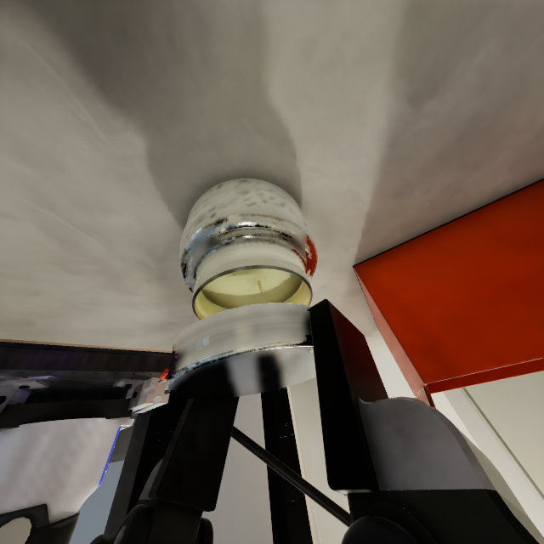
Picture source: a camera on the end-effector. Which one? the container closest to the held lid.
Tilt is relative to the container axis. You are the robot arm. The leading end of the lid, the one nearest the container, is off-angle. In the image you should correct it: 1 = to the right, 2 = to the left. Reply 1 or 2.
1
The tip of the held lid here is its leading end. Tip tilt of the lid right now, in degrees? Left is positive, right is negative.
+2°
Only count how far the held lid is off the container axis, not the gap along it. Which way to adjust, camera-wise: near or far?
Far.
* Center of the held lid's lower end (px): (257, 343)
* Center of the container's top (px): (255, 307)
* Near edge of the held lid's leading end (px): (254, 302)
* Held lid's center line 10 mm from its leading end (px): (260, 369)
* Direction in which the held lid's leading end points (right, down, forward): [-0.17, -0.73, 0.66]
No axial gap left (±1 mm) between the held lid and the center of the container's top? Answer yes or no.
No
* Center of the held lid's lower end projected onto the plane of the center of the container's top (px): (254, 305)
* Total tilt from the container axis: 2 degrees
